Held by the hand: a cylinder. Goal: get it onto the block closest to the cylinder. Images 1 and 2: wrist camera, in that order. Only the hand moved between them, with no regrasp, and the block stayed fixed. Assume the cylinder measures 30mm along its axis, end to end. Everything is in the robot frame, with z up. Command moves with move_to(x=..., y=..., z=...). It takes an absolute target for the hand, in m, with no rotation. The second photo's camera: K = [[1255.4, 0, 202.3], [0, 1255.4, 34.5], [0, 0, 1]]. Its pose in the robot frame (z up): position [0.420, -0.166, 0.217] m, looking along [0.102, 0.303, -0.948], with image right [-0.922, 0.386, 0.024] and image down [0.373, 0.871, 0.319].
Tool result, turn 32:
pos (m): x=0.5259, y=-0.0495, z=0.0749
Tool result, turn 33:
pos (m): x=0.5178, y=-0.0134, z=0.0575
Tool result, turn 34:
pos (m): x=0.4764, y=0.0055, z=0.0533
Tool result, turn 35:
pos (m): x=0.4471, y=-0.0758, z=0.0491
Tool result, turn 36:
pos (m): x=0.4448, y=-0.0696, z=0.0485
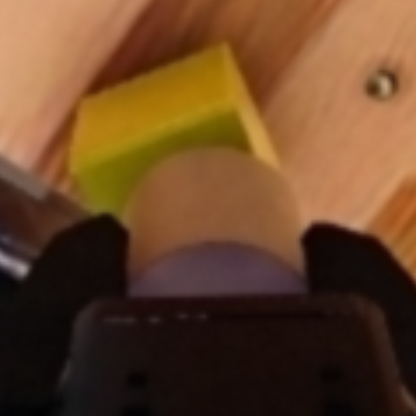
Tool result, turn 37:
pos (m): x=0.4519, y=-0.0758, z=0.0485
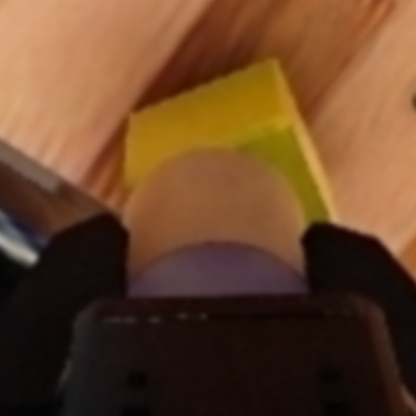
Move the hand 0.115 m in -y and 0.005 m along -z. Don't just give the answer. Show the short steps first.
Now at x=0.4519, y=-0.0758, z=0.0485
Move by x=0.0000, y=-0.1150, z=-0.0050
x: 0.4519 + 0.0000 = 0.4519
y: -0.0758 - 0.1150 = -0.1908
z: 0.0485 - 0.0050 = 0.0435
Final answer: move_to(x=0.4519, y=-0.1908, z=0.0435)
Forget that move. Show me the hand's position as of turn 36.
x=0.4448, y=-0.0696, z=0.0485
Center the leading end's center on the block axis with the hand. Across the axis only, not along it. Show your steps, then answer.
Now at x=0.4519, y=-0.0758, z=0.0485
Move by x=-0.0030, y=0.0033, z=0.0000
x: 0.4519 - 0.0030 = 0.4489
y: -0.0758 + 0.0033 = -0.0725
z: 0.0485 + 0.0000 = 0.0485
Final answer: move_to(x=0.4489, y=-0.0725, z=0.0485)
